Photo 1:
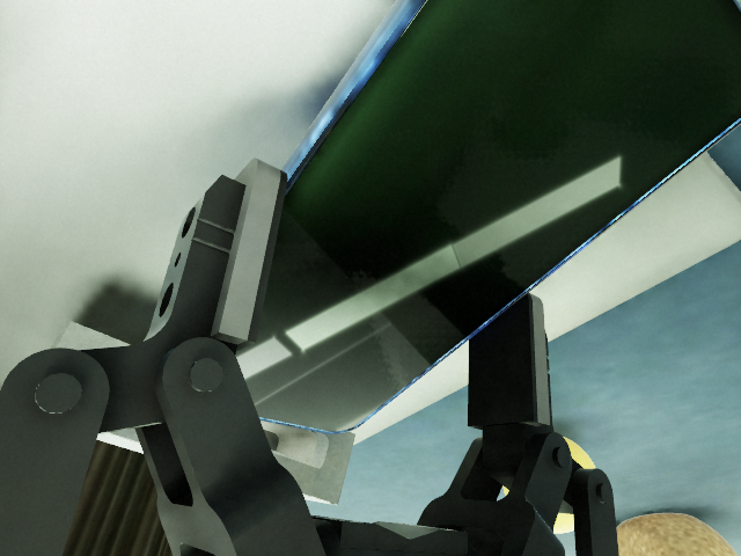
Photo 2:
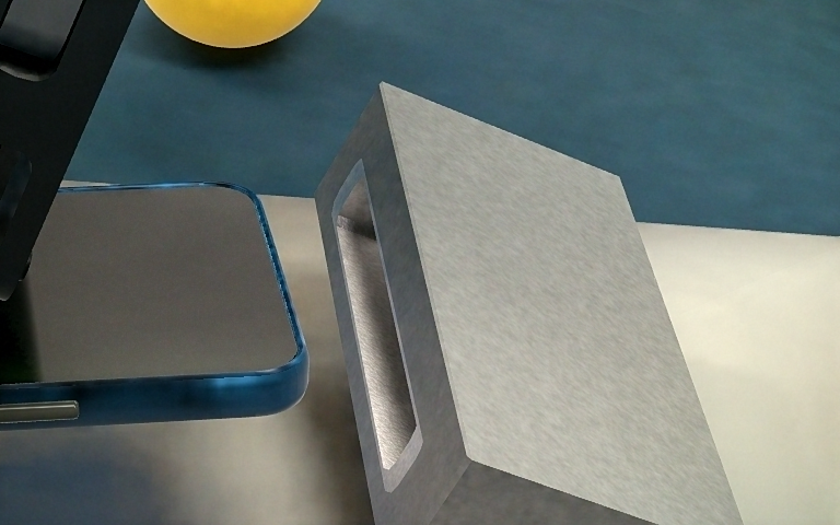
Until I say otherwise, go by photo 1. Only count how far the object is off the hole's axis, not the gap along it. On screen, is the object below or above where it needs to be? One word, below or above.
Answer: above

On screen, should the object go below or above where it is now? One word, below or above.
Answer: below

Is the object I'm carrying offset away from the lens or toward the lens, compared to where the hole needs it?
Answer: It's offset away from the lens.

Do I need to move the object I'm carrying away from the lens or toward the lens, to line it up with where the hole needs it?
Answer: I need to move it toward the lens.

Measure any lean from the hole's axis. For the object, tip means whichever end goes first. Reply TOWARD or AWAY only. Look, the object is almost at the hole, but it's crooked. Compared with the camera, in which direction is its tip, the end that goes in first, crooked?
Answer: TOWARD

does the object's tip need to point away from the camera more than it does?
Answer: yes

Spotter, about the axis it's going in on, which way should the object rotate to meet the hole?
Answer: Clockwise

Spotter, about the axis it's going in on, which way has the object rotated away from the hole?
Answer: Counterclockwise

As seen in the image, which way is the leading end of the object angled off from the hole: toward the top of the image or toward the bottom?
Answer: bottom

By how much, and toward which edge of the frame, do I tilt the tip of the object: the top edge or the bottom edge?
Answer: 23.4° toward the top edge

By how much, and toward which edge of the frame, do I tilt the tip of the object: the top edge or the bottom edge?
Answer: 23.4° toward the top edge
